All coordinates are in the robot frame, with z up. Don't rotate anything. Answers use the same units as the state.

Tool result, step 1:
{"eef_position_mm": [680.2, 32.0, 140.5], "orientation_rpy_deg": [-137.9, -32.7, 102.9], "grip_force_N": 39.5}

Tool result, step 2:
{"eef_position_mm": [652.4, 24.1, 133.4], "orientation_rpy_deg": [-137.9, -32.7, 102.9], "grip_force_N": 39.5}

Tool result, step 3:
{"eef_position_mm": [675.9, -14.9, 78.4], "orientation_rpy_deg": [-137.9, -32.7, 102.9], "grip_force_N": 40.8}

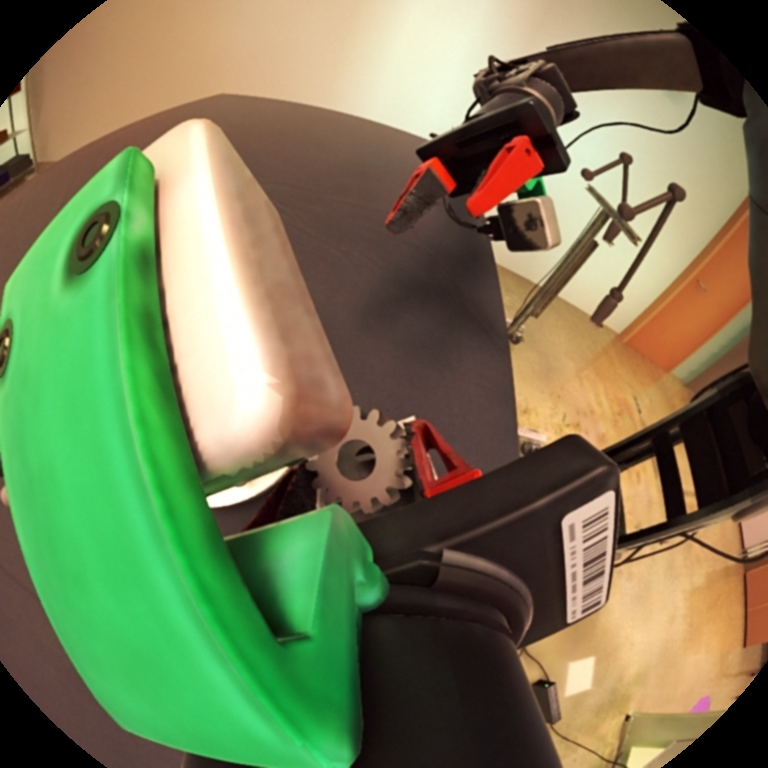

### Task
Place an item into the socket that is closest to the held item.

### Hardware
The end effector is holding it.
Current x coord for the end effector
675.9 mm

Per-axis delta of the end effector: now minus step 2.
[23.5, -39.0, -55.0]

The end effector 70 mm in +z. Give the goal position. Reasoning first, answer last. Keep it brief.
Now at [675.9, -14.9, 78.4]
Move by [0.0, 0.0, 70.0]
x: 675.9 + 0.0 = 675.9
y: -14.9 + 0.0 = -14.9
z: 78.4 + 70.0 = 148.4
=> [675.9, -14.9, 148.4]

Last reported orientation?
[-137.9, -32.7, 102.9]
